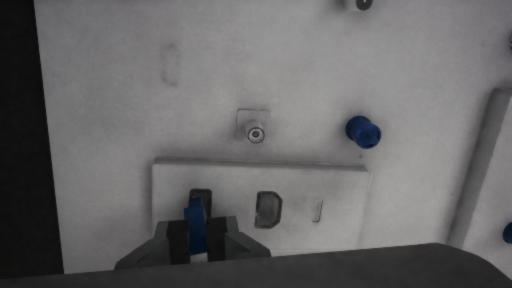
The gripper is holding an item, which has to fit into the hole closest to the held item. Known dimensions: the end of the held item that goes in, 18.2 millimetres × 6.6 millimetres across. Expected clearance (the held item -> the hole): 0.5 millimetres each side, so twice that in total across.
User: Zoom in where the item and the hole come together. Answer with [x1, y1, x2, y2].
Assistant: [160, 180, 260, 280]
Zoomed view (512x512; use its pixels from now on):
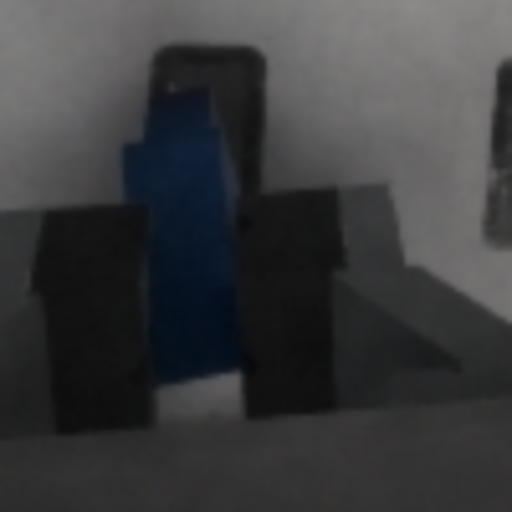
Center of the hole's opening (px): [205, 148]
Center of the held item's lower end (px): [199, 161]
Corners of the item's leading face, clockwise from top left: [146, 96], [210, 82], [250, 223], [189, 236]
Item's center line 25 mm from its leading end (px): [195, 323]
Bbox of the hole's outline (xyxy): [167, 63, 245, 229]
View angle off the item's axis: 35 deg
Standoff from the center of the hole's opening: 2.4 mm
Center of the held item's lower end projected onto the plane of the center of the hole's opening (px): [200, 149]

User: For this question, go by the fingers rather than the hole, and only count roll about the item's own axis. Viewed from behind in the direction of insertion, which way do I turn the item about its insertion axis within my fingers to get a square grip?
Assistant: Clockwise

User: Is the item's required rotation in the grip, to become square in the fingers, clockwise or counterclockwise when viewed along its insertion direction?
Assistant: Clockwise

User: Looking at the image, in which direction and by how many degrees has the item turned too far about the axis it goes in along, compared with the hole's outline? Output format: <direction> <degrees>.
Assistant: counterclockwise 15

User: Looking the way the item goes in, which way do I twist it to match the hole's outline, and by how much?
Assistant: Clockwise, 15°

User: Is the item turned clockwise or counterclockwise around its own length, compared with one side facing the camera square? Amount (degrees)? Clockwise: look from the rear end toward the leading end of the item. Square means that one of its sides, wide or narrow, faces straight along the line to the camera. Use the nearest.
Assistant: Counterclockwise, 15 deg

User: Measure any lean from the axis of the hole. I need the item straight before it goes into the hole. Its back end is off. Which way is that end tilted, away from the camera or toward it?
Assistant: Away from the camera.

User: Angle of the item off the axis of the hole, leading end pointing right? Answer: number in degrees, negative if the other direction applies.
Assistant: -2
